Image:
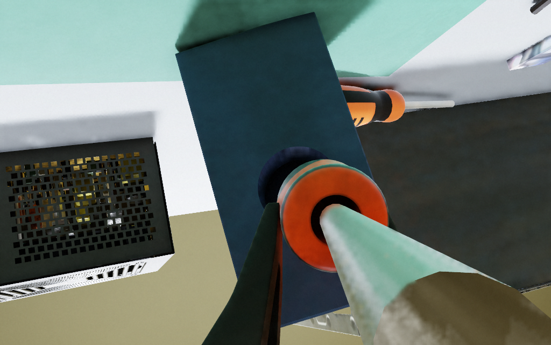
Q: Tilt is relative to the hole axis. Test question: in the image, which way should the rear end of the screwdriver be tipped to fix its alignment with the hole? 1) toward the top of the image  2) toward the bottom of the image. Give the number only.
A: 1
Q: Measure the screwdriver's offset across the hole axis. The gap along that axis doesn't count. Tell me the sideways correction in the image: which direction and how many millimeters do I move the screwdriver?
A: Left, 8.9 mm
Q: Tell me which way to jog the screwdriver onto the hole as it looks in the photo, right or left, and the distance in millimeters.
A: Left, 8.9 millimeters
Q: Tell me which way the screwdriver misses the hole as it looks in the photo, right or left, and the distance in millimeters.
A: Right, 8.9 millimeters
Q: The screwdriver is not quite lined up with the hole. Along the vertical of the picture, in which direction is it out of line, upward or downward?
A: Downward
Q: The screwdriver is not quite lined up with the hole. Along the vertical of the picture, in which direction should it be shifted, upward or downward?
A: Upward
